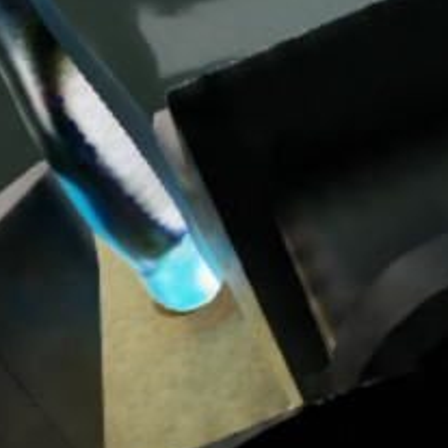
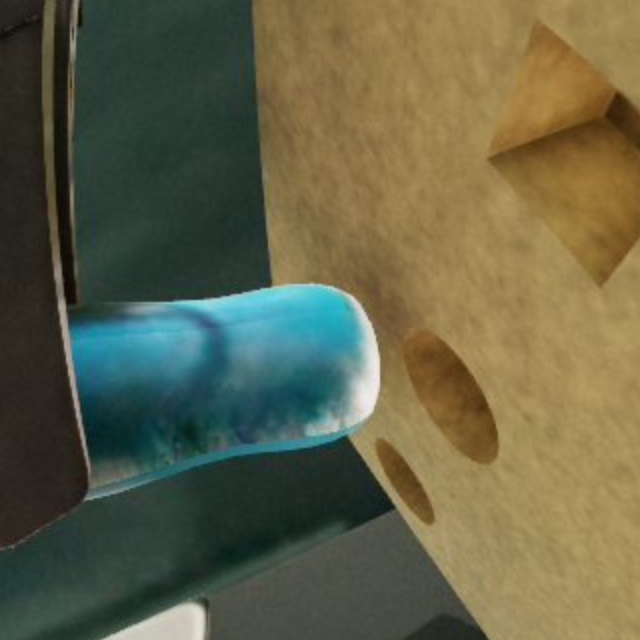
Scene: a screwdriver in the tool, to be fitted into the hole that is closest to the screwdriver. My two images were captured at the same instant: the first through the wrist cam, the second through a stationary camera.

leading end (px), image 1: (192, 283)
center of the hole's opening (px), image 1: (187, 290)
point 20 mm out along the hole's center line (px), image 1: (151, 221)
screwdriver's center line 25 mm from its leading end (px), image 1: (148, 216)
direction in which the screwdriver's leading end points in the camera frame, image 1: [0.28, 0.56, 0.78]
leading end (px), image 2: (361, 356)
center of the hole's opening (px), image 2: (448, 397)
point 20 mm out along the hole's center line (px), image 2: (296, 491)
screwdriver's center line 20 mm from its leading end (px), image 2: (178, 384)
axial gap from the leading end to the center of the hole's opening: 6 mm
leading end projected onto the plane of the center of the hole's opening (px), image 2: (409, 330)
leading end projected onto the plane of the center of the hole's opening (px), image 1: (204, 305)
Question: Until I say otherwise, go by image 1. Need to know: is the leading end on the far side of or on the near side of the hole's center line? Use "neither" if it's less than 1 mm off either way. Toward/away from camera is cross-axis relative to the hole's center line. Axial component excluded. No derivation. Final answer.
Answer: near side
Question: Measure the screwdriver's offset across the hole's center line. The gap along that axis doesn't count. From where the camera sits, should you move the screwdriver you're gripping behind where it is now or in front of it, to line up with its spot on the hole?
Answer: Behind
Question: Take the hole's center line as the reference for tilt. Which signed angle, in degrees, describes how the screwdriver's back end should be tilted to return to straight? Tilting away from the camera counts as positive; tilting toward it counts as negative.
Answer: +20.9°
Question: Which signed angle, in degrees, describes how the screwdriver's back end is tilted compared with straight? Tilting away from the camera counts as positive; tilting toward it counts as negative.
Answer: -20.9°
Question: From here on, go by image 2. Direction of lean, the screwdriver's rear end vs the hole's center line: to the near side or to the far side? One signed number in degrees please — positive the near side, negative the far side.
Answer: +8.6
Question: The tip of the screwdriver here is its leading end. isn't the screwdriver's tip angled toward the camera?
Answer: no
